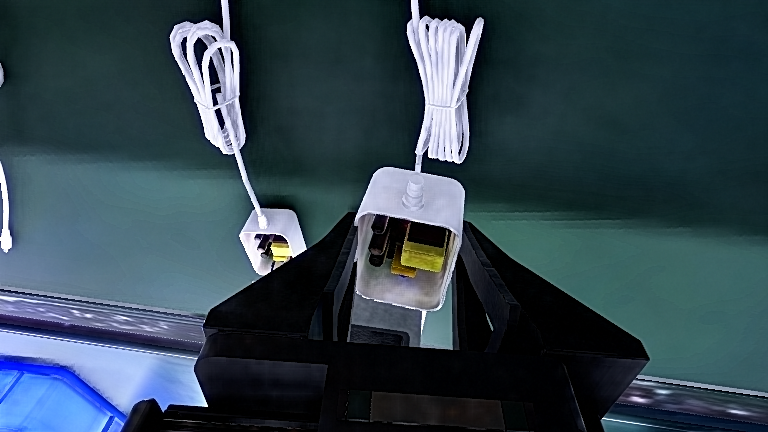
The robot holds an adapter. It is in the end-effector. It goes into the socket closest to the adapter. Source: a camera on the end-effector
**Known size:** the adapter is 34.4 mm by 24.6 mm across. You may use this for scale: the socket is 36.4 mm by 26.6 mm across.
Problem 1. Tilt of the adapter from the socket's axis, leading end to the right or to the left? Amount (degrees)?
right, 0.3°
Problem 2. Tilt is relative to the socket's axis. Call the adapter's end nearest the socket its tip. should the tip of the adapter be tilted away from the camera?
no
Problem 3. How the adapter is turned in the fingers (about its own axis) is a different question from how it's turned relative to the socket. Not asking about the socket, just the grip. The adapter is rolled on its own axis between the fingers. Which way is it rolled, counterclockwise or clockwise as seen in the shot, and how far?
Clockwise, 9.3°
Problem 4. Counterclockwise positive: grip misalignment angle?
-9.3°
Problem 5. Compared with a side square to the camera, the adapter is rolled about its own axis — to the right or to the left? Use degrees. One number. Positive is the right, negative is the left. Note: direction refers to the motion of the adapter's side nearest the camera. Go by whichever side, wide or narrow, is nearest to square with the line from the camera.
-2.9
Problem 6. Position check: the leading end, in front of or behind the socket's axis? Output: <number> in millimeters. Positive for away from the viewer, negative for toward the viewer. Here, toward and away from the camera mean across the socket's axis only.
0
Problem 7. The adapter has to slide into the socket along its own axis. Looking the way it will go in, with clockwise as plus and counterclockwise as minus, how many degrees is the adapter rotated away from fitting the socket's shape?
+5.2°
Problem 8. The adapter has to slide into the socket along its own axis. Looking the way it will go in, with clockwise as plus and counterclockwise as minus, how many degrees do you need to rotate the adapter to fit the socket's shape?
-5.2°
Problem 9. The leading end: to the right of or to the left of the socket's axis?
right
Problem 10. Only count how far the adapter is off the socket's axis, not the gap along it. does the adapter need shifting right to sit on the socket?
no
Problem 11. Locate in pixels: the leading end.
[401, 280]
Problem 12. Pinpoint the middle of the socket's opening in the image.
[368, 353]
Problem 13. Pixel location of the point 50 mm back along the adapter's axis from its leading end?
[416, 188]
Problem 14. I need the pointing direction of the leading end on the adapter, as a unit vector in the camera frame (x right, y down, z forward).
[-0.07, 0.70, 0.71]
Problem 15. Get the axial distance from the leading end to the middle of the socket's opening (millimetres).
63 mm
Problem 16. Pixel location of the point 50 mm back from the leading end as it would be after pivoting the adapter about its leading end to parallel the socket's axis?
[417, 185]
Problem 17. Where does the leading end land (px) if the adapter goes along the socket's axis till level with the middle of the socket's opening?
[388, 356]
